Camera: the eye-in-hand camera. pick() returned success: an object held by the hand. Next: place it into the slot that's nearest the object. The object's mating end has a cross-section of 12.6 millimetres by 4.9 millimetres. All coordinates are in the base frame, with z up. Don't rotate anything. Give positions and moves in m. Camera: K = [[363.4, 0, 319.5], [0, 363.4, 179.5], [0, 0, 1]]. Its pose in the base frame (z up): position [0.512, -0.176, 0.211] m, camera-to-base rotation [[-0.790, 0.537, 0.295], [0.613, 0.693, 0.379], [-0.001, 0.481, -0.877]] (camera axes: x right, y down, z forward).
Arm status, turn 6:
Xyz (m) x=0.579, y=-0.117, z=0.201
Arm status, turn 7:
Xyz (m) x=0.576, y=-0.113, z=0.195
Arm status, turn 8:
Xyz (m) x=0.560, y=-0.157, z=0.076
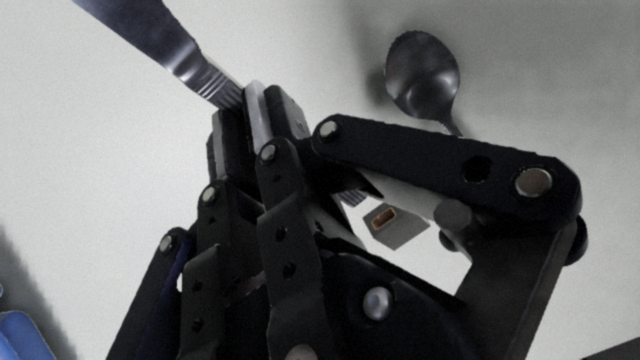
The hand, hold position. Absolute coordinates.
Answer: x=0.560, y=-0.157, z=0.076
